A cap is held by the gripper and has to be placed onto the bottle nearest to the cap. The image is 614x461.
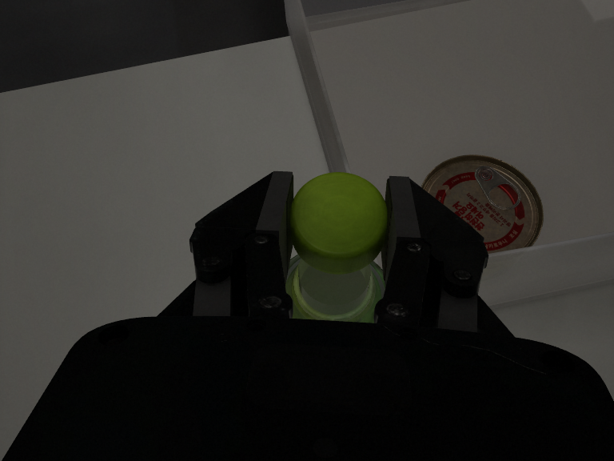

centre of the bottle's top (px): [334, 270]
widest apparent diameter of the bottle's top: 73 px
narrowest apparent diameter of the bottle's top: 67 px
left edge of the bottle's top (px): [298, 267]
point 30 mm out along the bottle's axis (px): [337, 233]
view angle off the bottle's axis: 22°

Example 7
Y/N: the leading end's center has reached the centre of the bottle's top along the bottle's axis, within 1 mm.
no
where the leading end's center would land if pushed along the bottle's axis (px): [335, 261]

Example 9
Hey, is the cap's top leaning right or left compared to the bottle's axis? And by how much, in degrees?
1° left

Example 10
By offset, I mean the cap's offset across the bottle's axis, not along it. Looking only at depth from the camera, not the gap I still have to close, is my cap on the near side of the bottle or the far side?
It's on the far side.

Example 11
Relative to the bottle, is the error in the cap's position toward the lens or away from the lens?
Away from the lens

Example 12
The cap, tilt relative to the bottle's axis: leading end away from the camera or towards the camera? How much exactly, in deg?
1° away
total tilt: 1°
